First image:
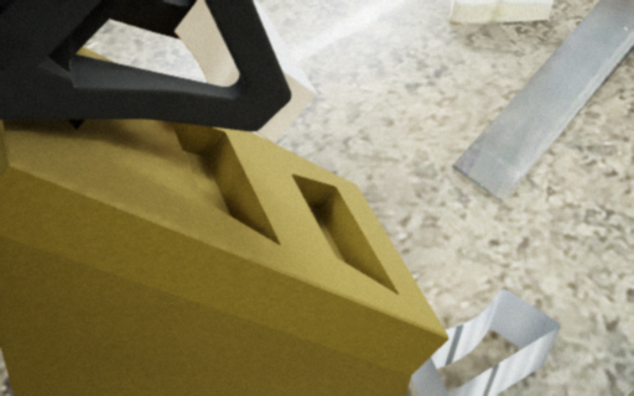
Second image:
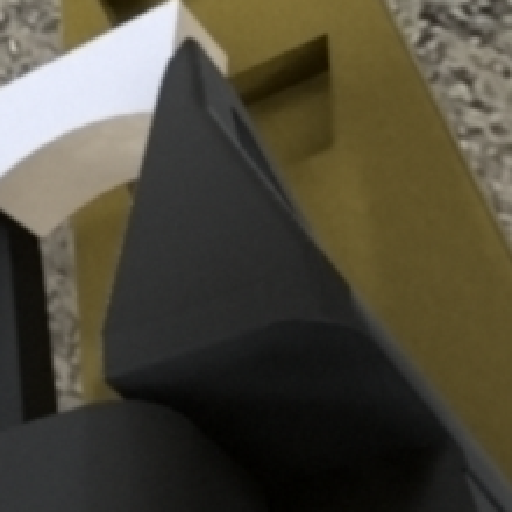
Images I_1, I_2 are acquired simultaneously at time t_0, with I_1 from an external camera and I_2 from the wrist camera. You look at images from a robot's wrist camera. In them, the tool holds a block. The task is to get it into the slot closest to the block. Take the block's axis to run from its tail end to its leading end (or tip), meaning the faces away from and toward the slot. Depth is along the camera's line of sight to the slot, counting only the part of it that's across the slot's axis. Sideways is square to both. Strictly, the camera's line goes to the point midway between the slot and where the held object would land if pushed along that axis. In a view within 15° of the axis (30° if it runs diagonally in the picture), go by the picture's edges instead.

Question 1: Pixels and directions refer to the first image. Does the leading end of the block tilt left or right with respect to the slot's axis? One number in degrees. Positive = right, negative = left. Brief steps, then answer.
Leading end at x=219, y=79
10 mm back along its center line: x=241, y=52
If it were straight, that would be at x=241, y=52
The difference has a component of 0.4 px left
At about 3.7 px/mm, that's 0.4 / 3.7 = 0.1 mm
Its tail end leans asin(0.1 / 10) = 1° that way, so its leading end points right
=> 1
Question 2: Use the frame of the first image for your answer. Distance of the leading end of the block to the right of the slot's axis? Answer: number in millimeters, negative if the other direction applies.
-16.0
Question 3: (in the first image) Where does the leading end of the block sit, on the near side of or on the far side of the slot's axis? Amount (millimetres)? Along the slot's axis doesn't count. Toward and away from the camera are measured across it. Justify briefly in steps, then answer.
The first image: leading end at x=219, y=79, slot at x=219, y=170
The second image: leading end at x=120, y=153, slot at x=221, y=133
Let g be the gap along the axis, d the offset away from the first image's camera, and s the offset to the right in the first image
s ≈ -16.0 mm
In the first image it looks 19.3 mm out along the axis: 0.93 g + 0.36 d + 0.01 s = 19.3
In the second image it looks -16.0 mm across the axis (right is positive): -0.51 d + 0.86 s = -16.0
Solving: g = 19.2 mm, d = 4.4 mm
=> far side, 4.4 mm
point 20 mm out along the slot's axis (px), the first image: x=263, y=118
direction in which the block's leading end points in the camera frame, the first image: [-0.63, 0.71, 0.32]
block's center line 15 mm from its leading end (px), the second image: x=73, y=111
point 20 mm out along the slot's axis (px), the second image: x=171, y=79
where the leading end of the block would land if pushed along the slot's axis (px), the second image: x=172, y=202
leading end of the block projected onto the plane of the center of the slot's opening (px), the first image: x=178, y=129
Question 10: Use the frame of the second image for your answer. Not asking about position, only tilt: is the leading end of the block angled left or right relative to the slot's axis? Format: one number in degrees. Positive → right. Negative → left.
1
